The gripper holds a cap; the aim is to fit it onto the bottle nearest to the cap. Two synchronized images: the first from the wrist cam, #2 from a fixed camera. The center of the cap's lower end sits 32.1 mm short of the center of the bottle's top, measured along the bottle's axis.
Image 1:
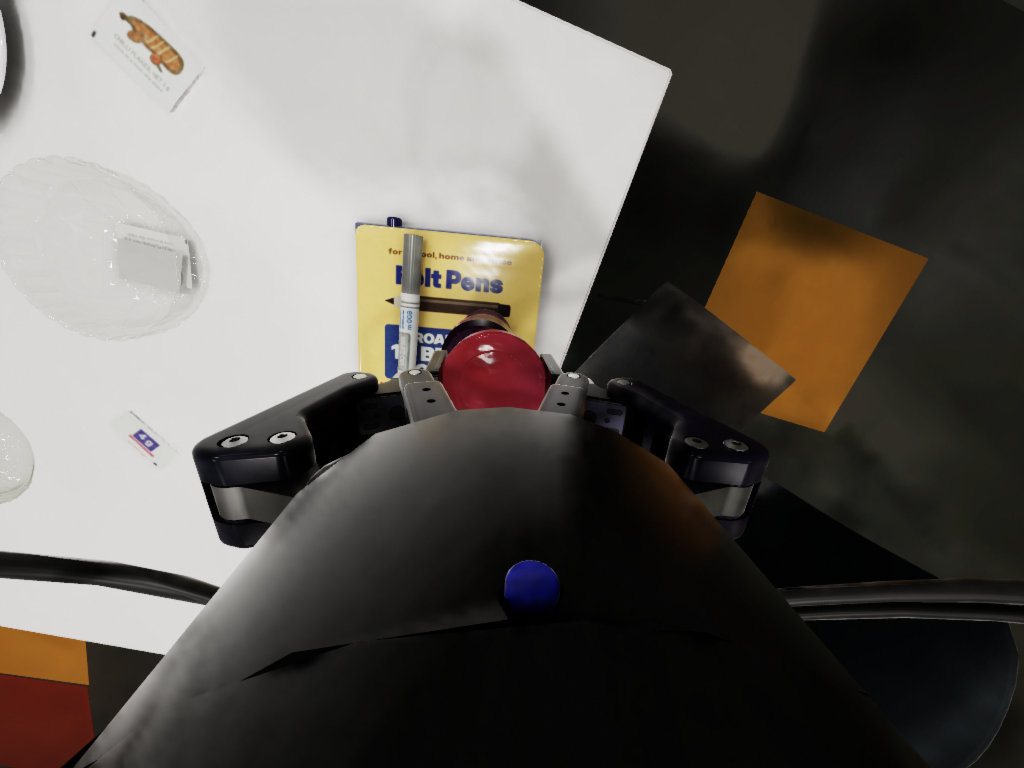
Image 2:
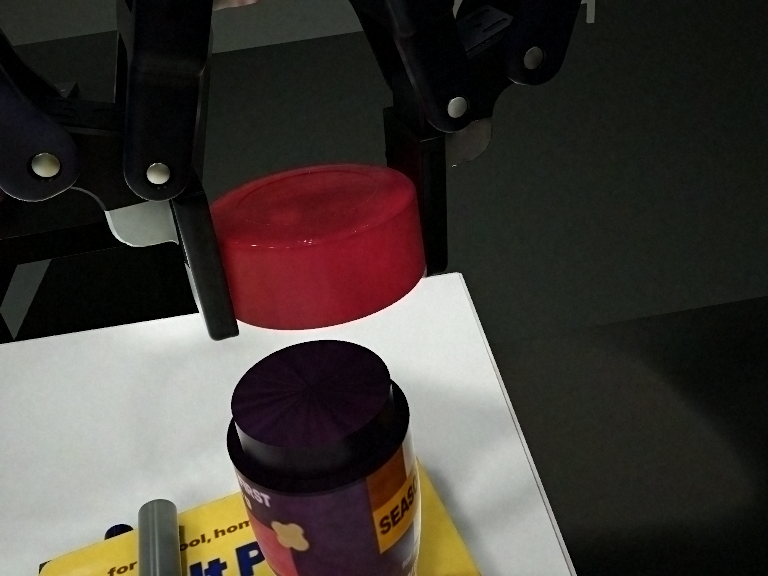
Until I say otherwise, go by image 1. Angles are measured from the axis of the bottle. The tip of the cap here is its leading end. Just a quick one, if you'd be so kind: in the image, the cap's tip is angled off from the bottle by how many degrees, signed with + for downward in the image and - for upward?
+5°
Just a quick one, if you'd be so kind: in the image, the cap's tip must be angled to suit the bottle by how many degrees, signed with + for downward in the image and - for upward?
-5°
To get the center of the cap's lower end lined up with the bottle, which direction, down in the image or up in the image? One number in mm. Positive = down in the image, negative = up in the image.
-1
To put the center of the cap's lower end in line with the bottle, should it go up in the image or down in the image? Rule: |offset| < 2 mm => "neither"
neither
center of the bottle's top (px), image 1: (479, 363)
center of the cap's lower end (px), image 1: (493, 378)
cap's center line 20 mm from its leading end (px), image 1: (493, 386)
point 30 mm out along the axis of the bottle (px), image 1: (476, 376)
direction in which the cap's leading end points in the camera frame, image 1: [-0.06, -0.20, 0.98]
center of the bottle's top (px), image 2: (310, 388)
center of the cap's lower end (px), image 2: (323, 276)
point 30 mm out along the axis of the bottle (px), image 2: (289, 293)
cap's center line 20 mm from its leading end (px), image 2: (307, 198)
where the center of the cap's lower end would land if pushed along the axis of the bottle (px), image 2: (342, 378)
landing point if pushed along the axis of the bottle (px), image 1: (493, 363)
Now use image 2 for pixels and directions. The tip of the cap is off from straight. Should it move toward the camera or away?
away
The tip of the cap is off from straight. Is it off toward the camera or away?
toward
